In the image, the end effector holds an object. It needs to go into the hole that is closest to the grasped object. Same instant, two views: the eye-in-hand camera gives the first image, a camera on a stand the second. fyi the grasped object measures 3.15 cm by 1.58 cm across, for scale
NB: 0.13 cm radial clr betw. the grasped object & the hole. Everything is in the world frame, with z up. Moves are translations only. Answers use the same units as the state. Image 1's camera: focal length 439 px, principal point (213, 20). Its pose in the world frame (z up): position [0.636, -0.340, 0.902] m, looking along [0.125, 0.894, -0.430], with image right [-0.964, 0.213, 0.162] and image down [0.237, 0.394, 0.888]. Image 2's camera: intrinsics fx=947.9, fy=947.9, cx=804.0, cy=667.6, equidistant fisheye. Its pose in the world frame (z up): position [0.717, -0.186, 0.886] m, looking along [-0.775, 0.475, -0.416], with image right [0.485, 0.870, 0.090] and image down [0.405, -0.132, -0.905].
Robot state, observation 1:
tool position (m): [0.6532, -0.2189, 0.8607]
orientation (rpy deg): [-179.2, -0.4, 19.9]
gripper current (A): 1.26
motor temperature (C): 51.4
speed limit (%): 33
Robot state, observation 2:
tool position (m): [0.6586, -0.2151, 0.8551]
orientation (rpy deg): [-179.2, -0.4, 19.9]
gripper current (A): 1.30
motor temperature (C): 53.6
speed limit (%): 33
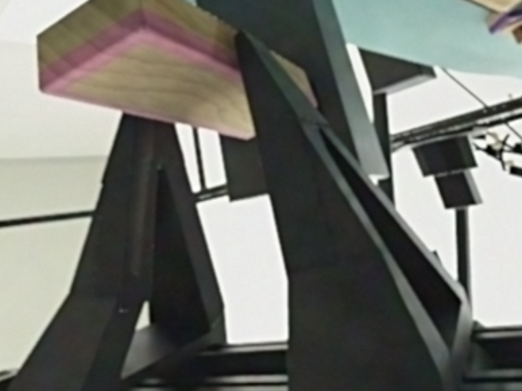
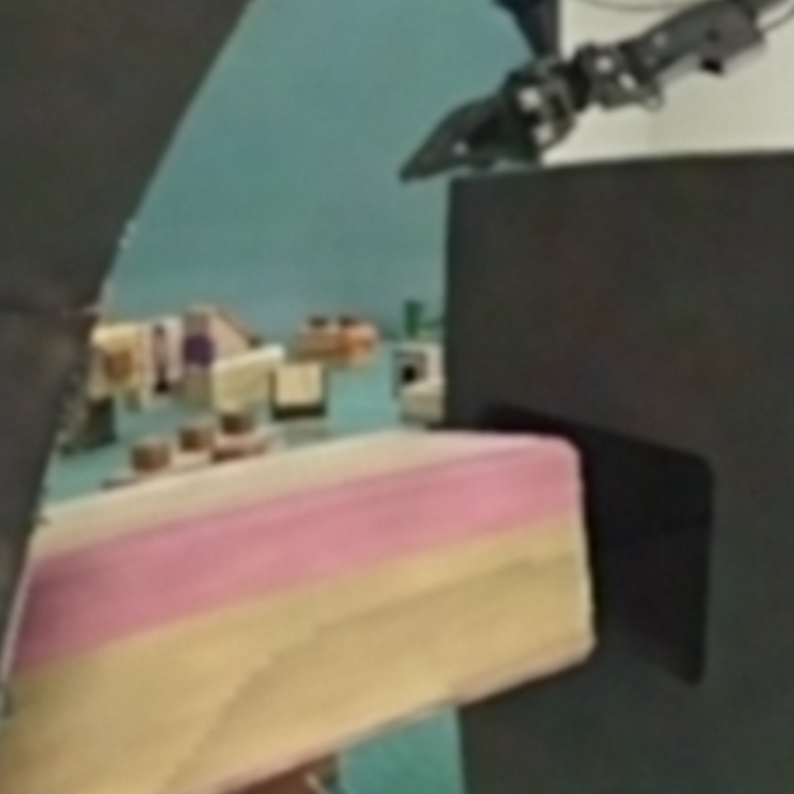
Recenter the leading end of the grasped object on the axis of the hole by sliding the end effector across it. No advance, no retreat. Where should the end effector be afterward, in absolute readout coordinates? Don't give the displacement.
[0.6605, -0.2144, 0.8542]
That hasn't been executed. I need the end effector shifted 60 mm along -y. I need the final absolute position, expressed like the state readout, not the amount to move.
[0.6586, -0.2751, 0.8551]
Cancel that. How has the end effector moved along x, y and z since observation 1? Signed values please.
[0.0054, 0.0038, -0.0056]
